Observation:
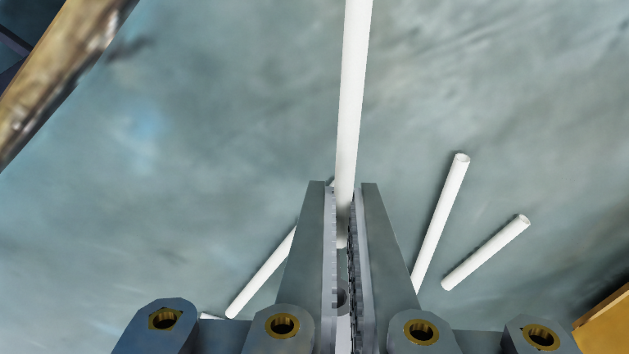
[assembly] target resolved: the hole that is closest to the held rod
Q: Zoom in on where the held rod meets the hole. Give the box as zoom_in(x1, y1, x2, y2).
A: zoom_in(180, 114, 420, 354)
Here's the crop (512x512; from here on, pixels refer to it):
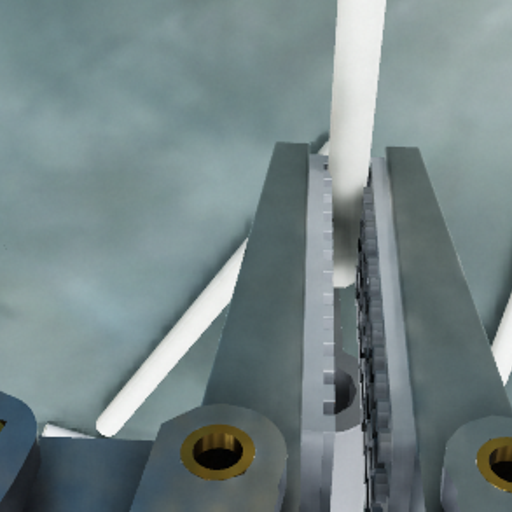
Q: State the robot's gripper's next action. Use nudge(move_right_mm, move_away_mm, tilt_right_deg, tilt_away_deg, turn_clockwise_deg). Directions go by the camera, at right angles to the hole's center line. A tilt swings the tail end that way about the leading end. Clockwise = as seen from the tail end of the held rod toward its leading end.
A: nudge(-0.4, 3.2, 0, 4, 0)
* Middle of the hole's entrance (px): [327, 389]
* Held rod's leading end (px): [339, 273]
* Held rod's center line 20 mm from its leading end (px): [347, 179]
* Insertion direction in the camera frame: [-0.02, 0.76, 0.65]
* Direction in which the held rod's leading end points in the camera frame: [-0.02, 0.72, 0.69]
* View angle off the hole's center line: 36°
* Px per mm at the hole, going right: 5.9
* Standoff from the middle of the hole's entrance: 33 mm
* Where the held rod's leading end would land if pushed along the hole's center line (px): [328, 405]
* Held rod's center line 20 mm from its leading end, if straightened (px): [347, 172]
